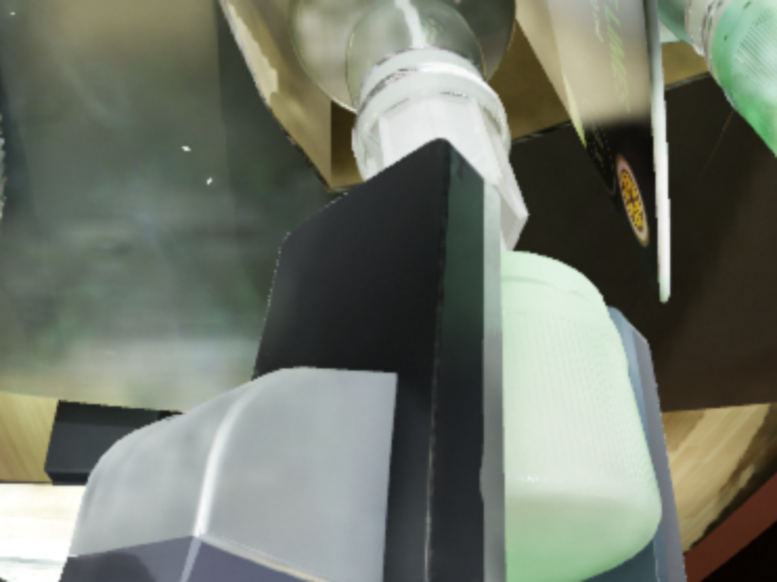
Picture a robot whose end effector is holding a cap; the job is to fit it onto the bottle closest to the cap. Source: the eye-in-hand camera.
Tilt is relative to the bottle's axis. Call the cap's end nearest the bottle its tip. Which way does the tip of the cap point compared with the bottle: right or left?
Right
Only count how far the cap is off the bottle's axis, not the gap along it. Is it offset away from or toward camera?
Toward
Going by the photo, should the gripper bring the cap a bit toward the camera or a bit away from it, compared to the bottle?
A bit away from the camera, 8.8 mm.
